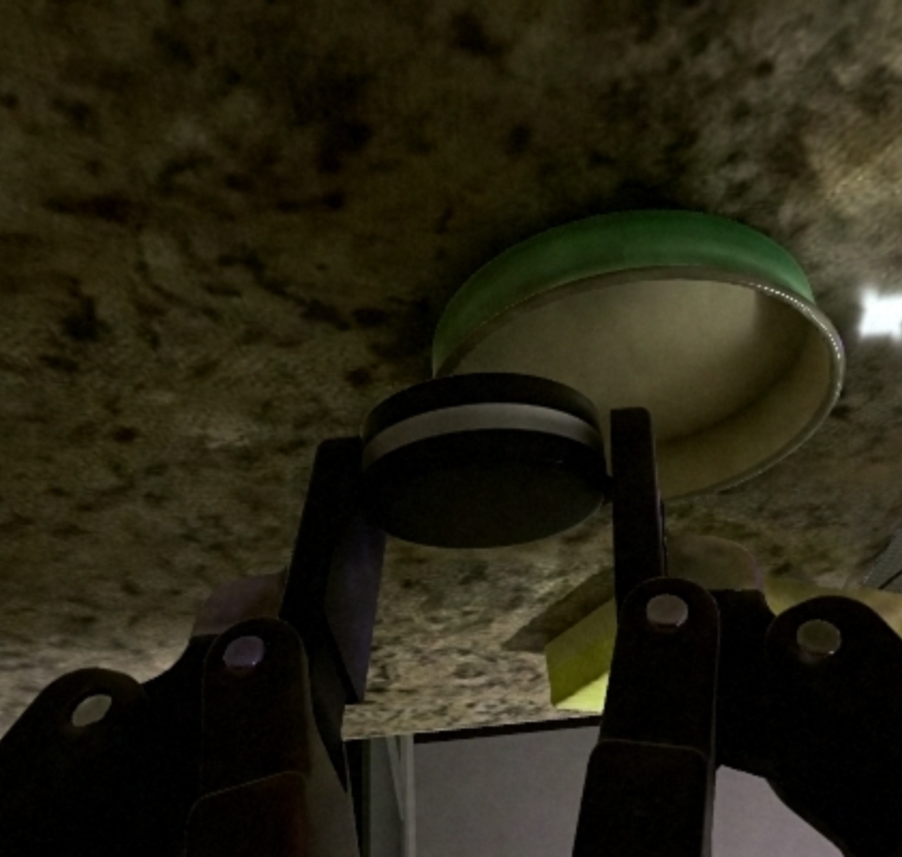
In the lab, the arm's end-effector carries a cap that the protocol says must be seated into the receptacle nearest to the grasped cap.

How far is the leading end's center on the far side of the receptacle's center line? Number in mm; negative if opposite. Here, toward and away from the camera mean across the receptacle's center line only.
-8.7
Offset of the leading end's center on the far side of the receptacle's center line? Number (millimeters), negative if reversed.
-8.7
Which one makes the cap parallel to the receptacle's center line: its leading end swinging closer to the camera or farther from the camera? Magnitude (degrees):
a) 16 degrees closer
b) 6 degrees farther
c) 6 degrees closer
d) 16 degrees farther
b
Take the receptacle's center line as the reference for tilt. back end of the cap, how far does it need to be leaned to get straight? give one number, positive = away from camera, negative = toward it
-6°
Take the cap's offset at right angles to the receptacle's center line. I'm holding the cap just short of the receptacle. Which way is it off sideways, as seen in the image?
Left.
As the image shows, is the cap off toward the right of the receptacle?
No
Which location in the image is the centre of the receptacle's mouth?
(633, 416)
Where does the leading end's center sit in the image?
(481, 431)
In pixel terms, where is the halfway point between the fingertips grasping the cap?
(484, 464)
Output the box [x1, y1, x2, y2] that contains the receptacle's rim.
[437, 283, 833, 512]
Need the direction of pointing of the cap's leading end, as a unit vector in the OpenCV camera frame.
[-0.08, -0.89, 0.45]
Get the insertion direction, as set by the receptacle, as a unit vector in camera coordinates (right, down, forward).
[-0.09, -0.83, 0.55]
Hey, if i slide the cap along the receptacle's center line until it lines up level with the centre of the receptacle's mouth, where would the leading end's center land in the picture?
(479, 408)
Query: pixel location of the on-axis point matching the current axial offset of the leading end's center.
(637, 438)
